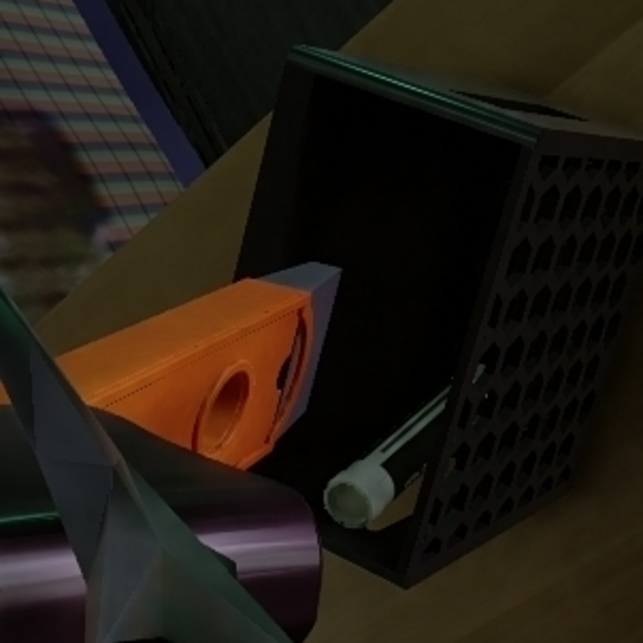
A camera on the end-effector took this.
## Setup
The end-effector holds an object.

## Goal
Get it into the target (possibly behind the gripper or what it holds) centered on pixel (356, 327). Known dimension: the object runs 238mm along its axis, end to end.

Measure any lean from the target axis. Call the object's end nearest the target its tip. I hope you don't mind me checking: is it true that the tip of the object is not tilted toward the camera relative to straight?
Yes
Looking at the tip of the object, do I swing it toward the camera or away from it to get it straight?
Toward
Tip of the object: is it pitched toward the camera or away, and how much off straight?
Away, 8°
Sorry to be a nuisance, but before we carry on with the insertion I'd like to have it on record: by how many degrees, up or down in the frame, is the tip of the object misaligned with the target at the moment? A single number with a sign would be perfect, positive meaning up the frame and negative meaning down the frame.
+9°
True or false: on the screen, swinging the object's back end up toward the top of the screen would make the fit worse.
False
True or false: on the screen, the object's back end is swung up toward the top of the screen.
False
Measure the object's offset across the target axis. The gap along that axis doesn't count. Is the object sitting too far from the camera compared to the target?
Yes
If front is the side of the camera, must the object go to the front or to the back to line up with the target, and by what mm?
To the front, 2.7 mm.
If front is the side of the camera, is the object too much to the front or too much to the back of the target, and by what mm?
Too much to the back, 2.7 mm.
